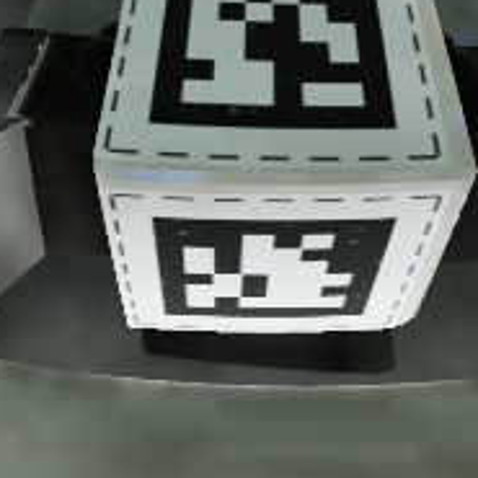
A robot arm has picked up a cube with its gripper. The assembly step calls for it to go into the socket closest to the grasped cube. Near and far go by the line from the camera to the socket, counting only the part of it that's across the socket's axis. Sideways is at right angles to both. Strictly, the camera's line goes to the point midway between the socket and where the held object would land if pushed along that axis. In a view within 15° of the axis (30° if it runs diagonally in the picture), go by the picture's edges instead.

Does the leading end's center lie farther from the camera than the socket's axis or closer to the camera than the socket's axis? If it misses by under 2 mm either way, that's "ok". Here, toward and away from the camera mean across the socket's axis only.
Closer
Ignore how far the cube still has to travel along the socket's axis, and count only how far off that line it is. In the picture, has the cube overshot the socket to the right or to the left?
It has overshot to the left.
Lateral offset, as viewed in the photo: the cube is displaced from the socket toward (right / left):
Left
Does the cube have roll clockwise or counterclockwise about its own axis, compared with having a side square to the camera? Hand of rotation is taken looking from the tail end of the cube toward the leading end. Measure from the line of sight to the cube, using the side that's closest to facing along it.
Counterclockwise
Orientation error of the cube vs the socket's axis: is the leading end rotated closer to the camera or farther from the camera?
Farther
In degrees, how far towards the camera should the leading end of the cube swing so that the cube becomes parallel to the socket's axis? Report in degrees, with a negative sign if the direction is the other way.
+6
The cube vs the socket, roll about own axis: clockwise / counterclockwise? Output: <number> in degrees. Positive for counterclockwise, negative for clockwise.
+2
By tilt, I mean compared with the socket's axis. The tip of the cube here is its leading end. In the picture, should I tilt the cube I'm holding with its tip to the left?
Yes
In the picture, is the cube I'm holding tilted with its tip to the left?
No
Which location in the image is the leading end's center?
(267, 216)
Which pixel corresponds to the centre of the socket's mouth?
(272, 261)
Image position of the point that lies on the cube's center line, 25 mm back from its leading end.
(280, 74)
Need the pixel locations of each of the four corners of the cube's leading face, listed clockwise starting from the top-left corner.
(148, 113), (381, 116), (412, 329), (123, 329)
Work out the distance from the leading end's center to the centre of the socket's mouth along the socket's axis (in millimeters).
15 mm
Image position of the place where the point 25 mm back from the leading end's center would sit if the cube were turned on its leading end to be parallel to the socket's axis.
(328, 69)
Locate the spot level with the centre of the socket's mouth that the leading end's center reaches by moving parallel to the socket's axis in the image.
(240, 278)
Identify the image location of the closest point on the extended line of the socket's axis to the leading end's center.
(302, 198)
